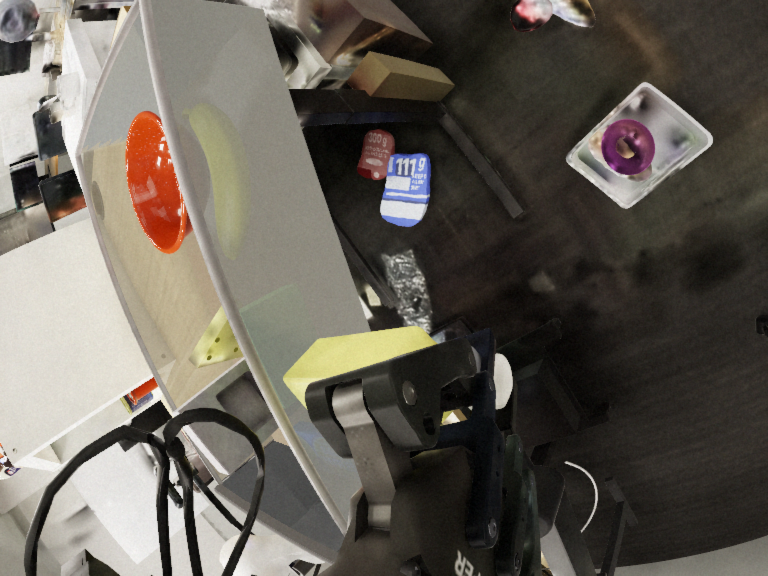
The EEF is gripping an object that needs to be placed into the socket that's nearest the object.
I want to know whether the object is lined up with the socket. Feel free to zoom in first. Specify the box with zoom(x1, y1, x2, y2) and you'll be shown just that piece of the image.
zoom(180, 160, 580, 560)
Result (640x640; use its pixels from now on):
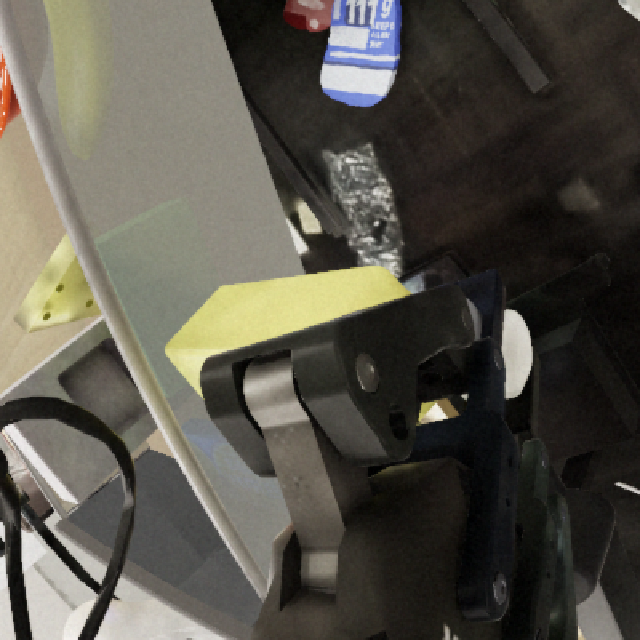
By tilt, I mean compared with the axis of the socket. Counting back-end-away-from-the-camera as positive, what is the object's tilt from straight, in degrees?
2 degrees
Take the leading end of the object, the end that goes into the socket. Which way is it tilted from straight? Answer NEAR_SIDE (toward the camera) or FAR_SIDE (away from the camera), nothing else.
NEAR_SIDE
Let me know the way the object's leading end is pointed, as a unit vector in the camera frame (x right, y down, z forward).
[-0.74, 0.18, 0.65]
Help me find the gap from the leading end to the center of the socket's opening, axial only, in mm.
116.5
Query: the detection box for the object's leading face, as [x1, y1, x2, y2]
[160, 281, 280, 431]
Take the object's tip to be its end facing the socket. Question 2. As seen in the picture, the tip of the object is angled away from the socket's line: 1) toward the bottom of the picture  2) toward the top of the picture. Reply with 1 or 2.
2
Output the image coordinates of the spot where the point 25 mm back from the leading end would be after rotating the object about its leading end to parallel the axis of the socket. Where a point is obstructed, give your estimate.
[258, 347]
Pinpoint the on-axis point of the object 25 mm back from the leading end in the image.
[262, 357]
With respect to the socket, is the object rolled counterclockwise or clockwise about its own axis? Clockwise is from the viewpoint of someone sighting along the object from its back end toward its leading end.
counterclockwise
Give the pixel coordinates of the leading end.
[224, 356]
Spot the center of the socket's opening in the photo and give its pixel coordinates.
[109, 390]
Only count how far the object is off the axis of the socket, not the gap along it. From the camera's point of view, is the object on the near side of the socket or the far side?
The far side.
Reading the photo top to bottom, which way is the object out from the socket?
Toward the top
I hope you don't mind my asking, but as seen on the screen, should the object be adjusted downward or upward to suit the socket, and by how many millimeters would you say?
Downward, 2.2 mm
